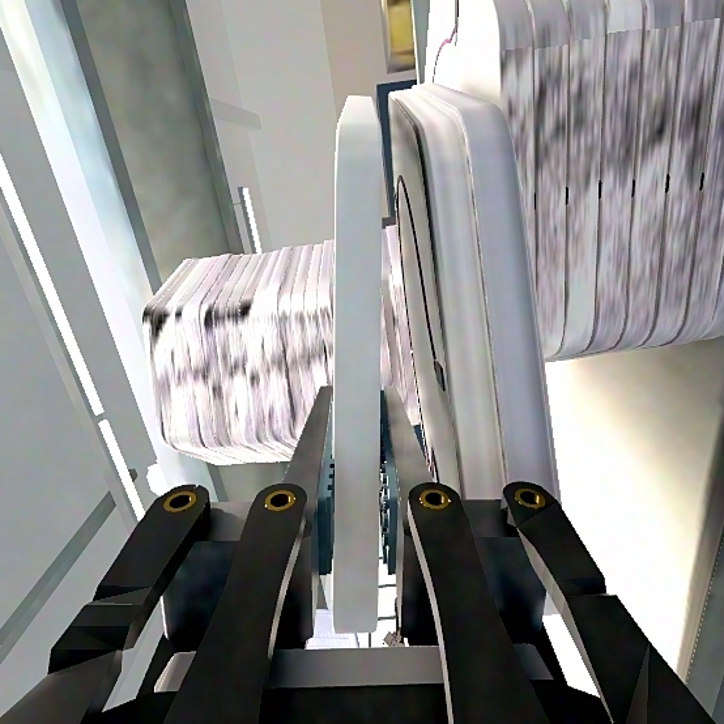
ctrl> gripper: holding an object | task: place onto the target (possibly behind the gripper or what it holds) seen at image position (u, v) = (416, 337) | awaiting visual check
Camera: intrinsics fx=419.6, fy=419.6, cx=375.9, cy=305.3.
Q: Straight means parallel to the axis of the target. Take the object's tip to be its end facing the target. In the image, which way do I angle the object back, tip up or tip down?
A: Tip up
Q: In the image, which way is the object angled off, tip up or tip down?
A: Tip down
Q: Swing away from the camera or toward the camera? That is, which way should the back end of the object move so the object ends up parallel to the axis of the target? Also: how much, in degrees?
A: Away, 4.9°
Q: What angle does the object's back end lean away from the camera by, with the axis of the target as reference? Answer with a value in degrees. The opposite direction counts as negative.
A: -4.9
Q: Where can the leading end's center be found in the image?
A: (369, 344)
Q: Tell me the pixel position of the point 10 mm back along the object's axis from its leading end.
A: (351, 344)
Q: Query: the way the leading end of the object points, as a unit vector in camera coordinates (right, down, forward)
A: [1.00, 0.01, 0.04]
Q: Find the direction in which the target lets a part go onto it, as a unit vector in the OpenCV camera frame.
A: [0.99, -0.12, -0.03]
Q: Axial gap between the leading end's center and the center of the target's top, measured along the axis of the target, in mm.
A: 26.2 mm
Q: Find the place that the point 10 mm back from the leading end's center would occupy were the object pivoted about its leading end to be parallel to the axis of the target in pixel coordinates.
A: (351, 346)
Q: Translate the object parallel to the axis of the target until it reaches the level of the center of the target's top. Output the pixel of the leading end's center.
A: (416, 338)
